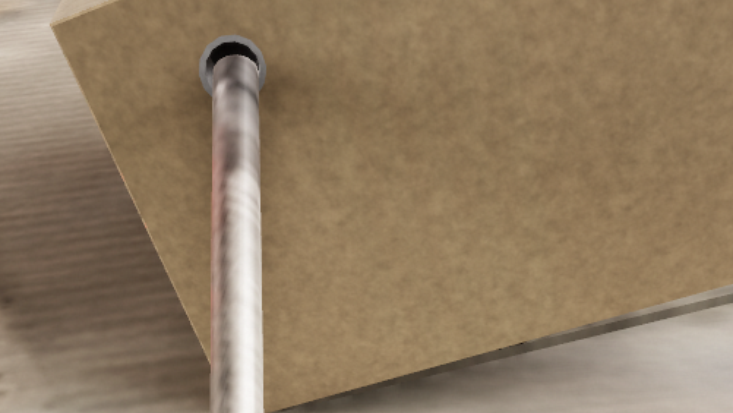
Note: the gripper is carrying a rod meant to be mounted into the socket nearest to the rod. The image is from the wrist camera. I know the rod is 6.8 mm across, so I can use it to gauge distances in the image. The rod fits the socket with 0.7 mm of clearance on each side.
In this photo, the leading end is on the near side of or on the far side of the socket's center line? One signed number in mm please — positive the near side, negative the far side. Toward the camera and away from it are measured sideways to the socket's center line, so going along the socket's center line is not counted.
0

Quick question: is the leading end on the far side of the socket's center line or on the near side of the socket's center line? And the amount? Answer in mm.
0 mm

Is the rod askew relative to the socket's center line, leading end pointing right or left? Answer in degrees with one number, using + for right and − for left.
-2

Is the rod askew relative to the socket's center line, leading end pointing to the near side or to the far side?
near side

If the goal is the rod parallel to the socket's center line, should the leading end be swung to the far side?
yes

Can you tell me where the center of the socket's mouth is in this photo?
[232, 70]

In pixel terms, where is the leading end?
[235, 73]

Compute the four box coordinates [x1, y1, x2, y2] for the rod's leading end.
[213, 54, 258, 91]

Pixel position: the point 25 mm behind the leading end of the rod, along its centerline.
[236, 211]

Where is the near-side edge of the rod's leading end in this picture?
[237, 54]

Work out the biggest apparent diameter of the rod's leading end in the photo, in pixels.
45 px

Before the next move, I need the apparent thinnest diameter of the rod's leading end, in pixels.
36 px

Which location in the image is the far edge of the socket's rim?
[231, 99]

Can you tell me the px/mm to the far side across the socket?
7.0

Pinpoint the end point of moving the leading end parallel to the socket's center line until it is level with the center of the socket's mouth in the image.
[235, 67]

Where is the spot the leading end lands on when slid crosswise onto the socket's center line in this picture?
[232, 76]
